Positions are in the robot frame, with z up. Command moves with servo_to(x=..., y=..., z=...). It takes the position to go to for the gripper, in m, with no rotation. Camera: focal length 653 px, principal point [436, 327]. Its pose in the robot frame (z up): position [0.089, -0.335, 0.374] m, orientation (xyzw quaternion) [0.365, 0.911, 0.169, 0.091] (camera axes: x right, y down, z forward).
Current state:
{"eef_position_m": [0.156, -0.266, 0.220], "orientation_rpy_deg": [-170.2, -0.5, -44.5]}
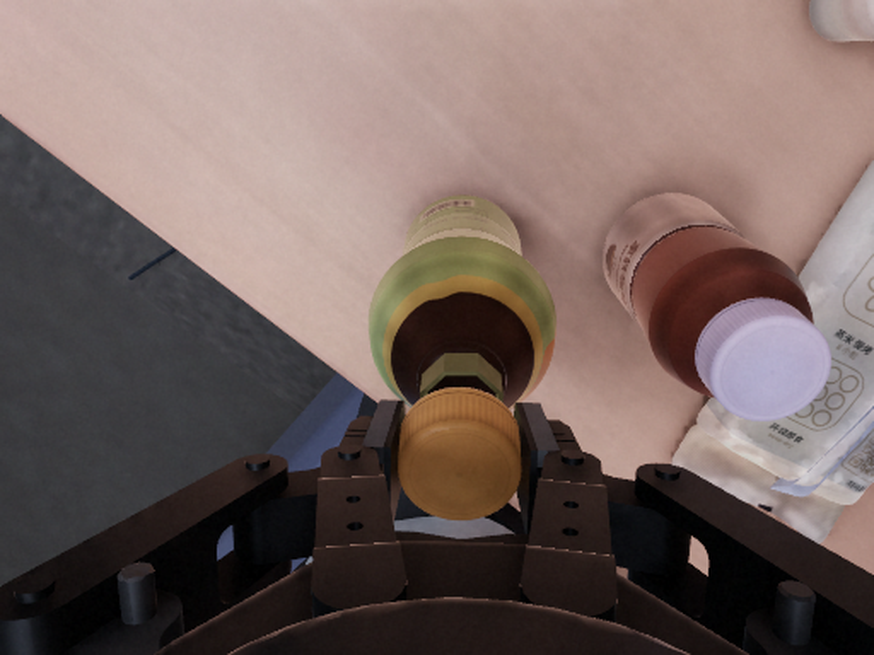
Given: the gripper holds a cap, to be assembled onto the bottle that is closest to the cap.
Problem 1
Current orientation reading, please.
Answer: [-170.2, -0.5, -44.5]

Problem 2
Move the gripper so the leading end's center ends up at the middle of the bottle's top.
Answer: servo_to(x=0.158, y=-0.264, z=0.199)
